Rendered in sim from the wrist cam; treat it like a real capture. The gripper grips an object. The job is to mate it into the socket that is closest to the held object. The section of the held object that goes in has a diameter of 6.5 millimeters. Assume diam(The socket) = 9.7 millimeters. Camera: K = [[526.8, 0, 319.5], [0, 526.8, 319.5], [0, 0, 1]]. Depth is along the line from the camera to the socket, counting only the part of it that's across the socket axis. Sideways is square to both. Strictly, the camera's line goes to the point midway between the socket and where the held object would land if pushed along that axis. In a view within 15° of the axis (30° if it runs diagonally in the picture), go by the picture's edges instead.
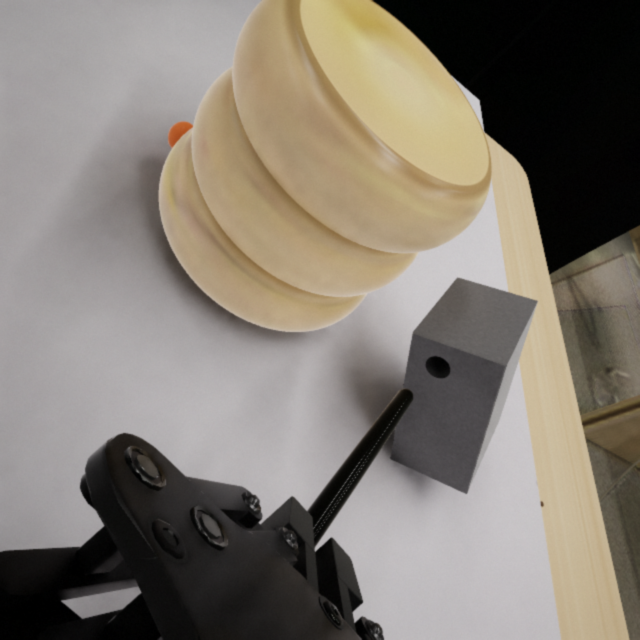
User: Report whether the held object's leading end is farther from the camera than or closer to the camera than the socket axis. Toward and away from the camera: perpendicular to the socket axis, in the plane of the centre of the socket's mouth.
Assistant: Closer

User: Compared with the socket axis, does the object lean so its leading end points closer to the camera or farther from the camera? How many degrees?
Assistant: 0°

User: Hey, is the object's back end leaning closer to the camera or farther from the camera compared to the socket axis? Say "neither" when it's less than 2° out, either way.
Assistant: neither
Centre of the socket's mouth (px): (437, 367)
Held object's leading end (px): (408, 392)
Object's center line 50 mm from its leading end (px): (336, 493)
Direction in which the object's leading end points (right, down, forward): [0.51, -0.44, 0.74]
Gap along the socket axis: 25.0 mm
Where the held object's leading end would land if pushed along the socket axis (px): (434, 355)
